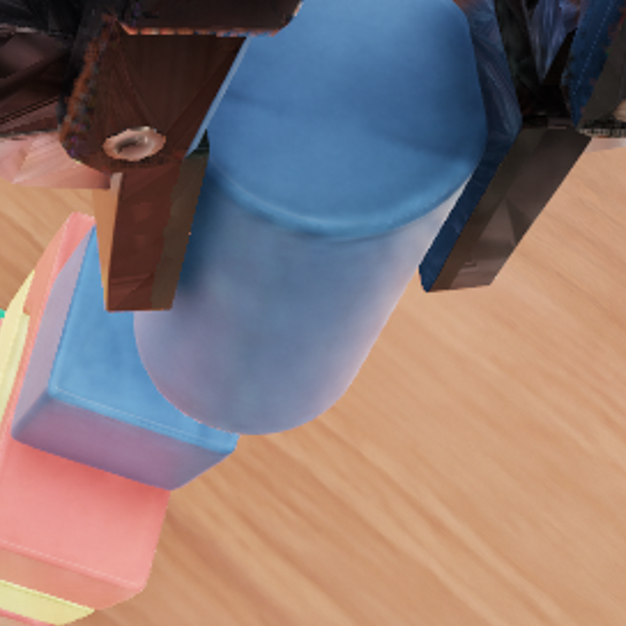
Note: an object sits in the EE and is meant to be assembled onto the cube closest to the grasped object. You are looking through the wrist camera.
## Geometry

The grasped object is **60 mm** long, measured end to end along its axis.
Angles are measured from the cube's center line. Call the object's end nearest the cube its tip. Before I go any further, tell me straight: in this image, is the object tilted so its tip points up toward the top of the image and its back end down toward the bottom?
No
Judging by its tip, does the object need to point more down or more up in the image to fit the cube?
up
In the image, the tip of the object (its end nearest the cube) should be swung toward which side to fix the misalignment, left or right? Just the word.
left
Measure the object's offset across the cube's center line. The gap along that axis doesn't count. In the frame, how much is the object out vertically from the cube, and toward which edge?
7.0 mm, toward the bottom edge
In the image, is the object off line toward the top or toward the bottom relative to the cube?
Toward the bottom
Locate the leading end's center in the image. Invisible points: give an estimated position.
(248, 326)
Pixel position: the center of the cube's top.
(167, 333)
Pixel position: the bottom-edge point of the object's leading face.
(255, 437)
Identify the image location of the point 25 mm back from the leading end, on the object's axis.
(278, 246)
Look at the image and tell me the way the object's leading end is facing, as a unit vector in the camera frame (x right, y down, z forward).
[0.03, 0.33, 0.94]
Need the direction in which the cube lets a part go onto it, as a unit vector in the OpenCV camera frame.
[-0.18, 0.26, 0.95]
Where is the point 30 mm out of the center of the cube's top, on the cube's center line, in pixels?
(235, 267)
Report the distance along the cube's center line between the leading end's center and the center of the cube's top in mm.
27.2 mm
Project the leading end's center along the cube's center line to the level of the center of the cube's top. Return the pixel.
(184, 380)
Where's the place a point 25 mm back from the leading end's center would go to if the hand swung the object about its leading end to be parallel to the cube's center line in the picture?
(324, 263)
